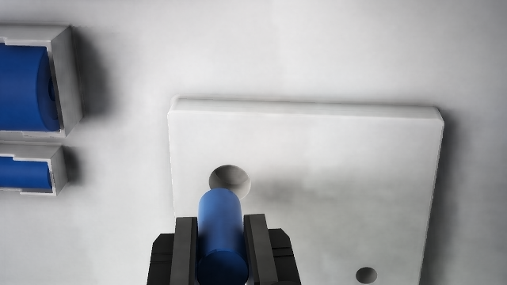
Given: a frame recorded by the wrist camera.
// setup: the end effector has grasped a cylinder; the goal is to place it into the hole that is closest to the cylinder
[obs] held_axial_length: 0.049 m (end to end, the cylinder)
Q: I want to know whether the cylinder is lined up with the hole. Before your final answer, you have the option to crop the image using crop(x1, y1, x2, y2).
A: crop(140, 115, 310, 285)
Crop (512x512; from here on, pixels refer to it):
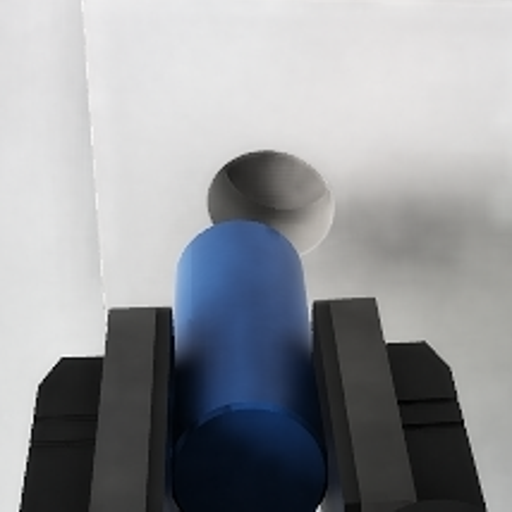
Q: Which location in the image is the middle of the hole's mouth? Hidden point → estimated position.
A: (270, 206)
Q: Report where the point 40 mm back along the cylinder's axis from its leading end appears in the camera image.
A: (247, 431)
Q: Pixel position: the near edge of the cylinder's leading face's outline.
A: (251, 219)
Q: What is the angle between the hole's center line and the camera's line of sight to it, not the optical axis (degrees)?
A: 32 deg
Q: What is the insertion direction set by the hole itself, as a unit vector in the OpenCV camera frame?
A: [0.08, -0.45, 0.89]
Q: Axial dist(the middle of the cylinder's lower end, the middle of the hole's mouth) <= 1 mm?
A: No
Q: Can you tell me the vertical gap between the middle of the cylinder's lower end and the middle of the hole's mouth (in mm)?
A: 17.7 mm
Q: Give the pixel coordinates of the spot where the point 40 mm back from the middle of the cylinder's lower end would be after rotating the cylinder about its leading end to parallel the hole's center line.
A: (190, 484)
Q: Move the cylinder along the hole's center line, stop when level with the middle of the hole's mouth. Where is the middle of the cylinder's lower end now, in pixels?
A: (256, 206)
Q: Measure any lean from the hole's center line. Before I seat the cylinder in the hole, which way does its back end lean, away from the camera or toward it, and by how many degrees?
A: Toward the camera, by 11 degrees.
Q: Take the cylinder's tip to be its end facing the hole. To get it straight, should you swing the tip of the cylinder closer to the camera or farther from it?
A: closer
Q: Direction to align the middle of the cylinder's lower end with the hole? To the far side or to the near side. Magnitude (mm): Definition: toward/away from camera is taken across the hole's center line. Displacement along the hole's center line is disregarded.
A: Near side, 0.4 mm
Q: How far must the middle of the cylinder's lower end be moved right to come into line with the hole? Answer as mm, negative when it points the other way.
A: 1.8
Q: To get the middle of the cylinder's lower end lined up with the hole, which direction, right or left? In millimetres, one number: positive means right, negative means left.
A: 1.8
